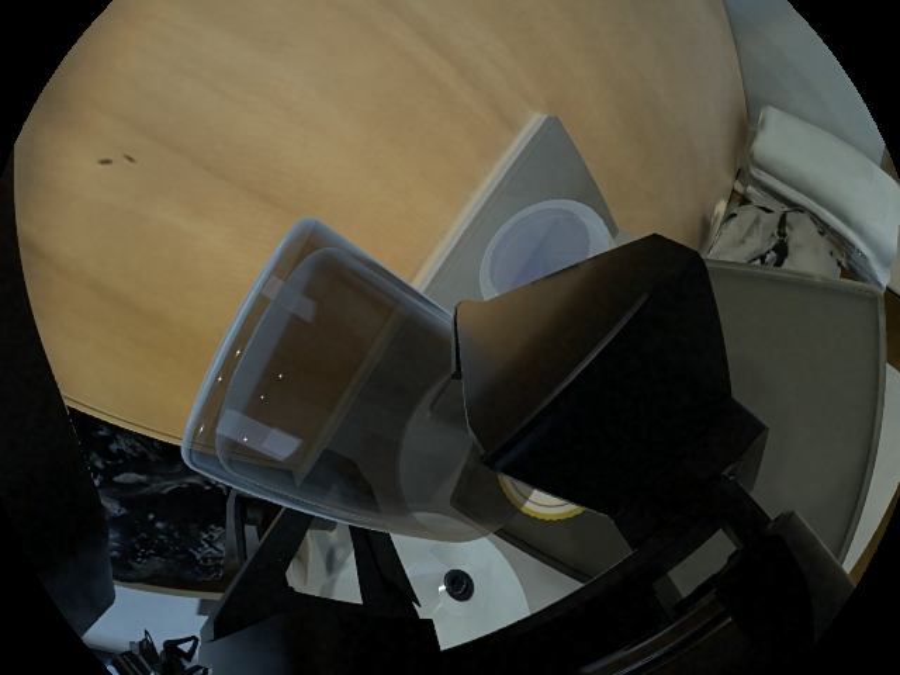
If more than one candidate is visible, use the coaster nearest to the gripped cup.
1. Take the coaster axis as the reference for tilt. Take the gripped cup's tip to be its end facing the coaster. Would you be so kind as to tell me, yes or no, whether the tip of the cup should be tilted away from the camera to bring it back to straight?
Yes

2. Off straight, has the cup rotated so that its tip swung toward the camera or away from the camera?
Toward the camera

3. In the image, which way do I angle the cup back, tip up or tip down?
Tip up

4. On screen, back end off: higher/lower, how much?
Higher, 9°

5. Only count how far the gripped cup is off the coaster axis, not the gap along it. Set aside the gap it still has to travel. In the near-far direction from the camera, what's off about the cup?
It's too near the camera.
